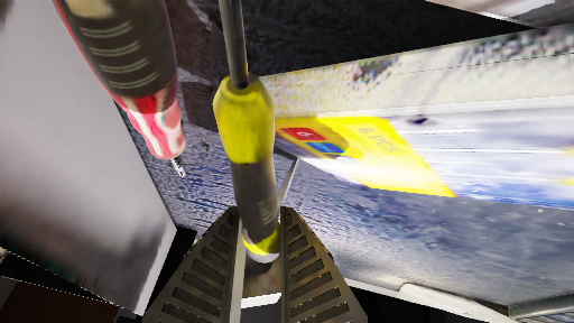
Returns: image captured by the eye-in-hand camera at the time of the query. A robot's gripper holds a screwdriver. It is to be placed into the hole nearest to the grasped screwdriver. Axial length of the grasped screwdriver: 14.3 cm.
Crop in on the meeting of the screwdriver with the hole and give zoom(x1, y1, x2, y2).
zoom(190, 190, 310, 310)
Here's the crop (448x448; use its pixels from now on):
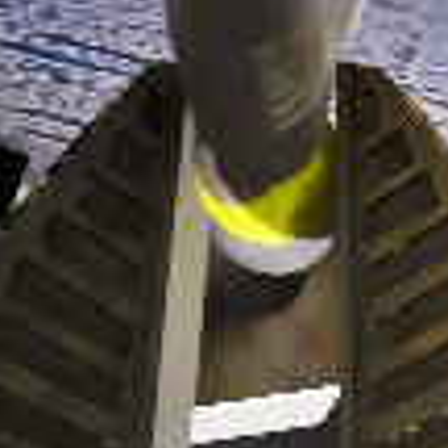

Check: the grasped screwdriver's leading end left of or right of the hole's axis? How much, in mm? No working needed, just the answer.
right, 3.6 mm

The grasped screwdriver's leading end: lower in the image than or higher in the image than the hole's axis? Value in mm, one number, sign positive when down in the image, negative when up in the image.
-2.4

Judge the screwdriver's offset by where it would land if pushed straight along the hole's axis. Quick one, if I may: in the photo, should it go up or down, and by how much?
Down, 2.4 mm

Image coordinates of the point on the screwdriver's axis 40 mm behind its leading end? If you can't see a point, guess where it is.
(255, 72)

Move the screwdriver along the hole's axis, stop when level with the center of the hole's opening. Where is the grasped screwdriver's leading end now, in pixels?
(271, 227)

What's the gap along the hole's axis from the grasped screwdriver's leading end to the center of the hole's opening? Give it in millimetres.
Unclear when looking along the axis: roughly 0 to 13 mm. A side view would settle it.

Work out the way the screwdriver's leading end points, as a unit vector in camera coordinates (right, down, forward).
[-0.02, 0.52, 0.86]

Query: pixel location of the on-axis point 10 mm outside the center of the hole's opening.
(241, 224)

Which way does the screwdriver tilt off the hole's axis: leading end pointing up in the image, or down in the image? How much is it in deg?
down, 1 degree

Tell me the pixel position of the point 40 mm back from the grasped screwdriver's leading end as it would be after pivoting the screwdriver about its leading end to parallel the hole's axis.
(298, 84)

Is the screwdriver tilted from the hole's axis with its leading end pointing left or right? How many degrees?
right, 5 degrees

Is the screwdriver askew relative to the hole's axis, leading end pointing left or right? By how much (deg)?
right, 5 degrees

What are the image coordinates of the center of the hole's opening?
(239, 247)

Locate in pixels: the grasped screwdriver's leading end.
(273, 213)
